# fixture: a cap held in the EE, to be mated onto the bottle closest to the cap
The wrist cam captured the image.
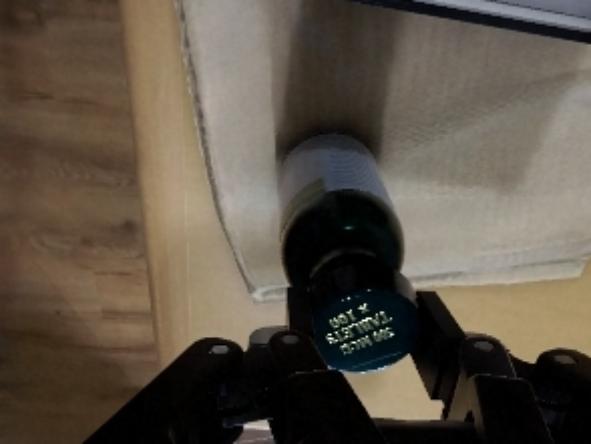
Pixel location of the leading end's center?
[358, 308]
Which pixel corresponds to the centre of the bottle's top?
[350, 290]
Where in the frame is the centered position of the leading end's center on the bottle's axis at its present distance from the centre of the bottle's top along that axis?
[352, 302]
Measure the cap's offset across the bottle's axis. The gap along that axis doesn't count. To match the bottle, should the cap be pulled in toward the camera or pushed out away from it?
Pulled in
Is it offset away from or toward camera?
Away
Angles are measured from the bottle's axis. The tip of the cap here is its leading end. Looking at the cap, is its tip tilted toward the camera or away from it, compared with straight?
toward
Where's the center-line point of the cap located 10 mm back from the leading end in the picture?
[361, 328]
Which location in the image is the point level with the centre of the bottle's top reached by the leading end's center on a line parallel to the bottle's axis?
[356, 297]
